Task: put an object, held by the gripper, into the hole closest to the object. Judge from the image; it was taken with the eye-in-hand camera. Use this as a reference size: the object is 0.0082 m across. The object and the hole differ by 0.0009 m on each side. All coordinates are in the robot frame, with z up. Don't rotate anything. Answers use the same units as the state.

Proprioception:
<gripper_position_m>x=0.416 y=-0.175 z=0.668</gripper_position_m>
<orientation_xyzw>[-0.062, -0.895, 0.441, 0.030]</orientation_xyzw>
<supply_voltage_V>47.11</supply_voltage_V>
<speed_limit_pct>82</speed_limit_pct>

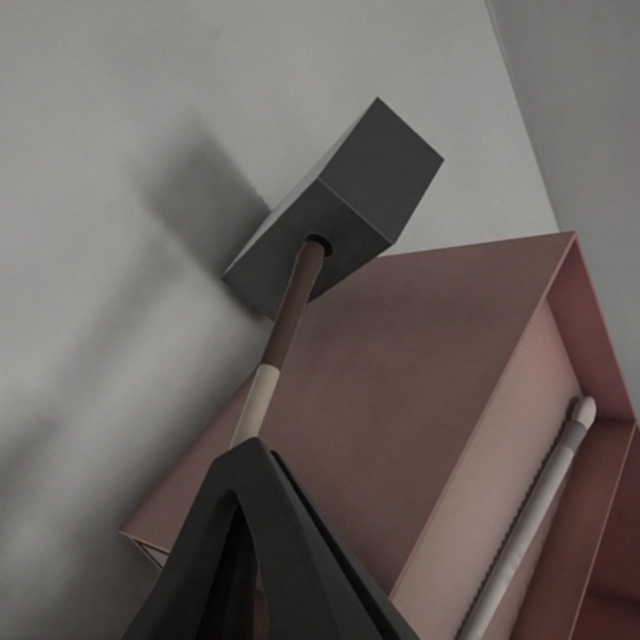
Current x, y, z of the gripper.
x=0.416 y=-0.175 z=0.668
